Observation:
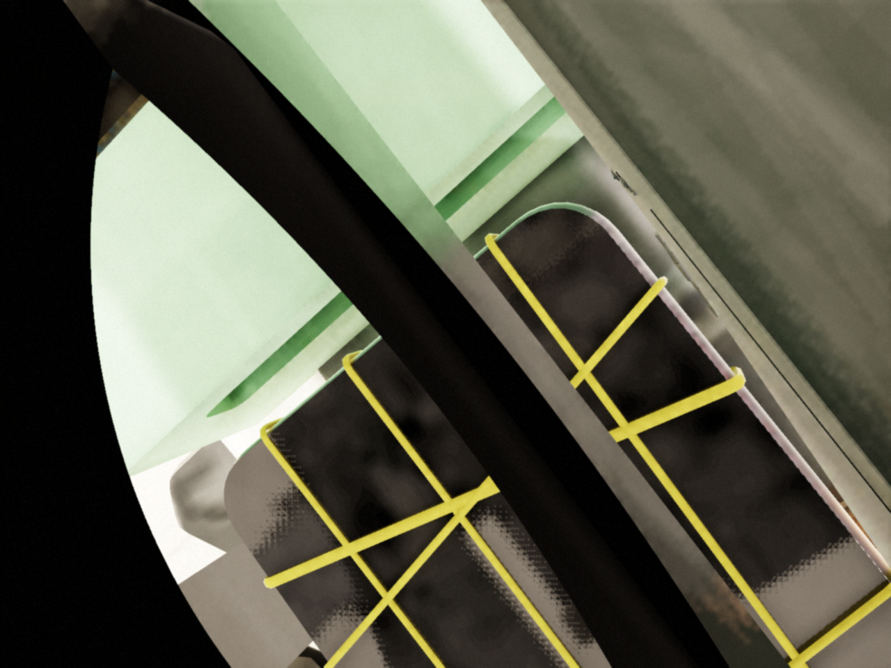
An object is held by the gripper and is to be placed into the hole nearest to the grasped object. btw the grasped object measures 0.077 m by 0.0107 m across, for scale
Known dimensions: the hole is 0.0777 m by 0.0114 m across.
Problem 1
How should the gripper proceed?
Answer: Shift the object 8.0 mm right. Then guide it straight in.
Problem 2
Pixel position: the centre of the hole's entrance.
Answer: [383, 265]
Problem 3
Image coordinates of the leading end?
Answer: [371, 337]
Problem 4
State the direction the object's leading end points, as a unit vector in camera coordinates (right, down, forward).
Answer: [-0.60, -0.79, 0.11]
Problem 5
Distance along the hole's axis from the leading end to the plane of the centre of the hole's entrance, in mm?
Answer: 7.6 mm
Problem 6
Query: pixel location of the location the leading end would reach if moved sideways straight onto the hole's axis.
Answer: [413, 304]
